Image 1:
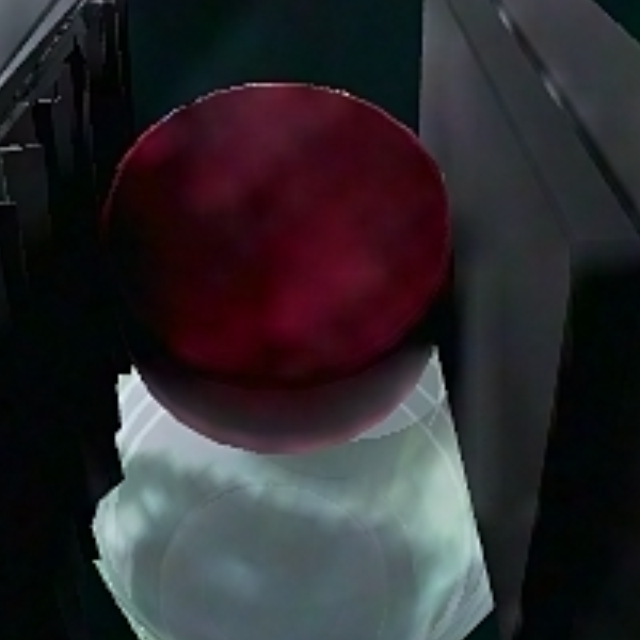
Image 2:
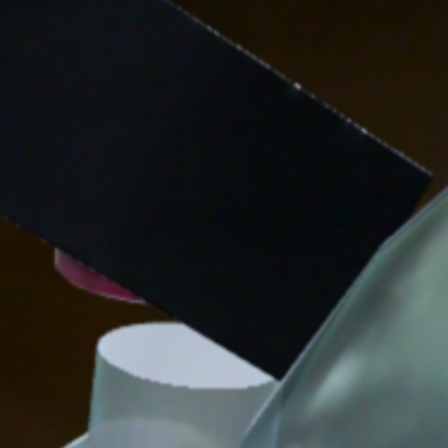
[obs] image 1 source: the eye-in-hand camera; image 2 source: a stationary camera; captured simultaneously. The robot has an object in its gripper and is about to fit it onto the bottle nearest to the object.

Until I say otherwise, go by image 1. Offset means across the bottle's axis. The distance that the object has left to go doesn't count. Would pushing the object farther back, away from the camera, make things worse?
No
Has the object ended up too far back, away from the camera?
No
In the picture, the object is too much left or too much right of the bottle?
Too much left
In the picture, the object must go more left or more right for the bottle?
More right
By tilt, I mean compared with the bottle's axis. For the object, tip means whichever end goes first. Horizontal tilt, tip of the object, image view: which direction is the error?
Right
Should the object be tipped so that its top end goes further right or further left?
right
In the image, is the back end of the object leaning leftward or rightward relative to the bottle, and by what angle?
Leftward, 4.1°
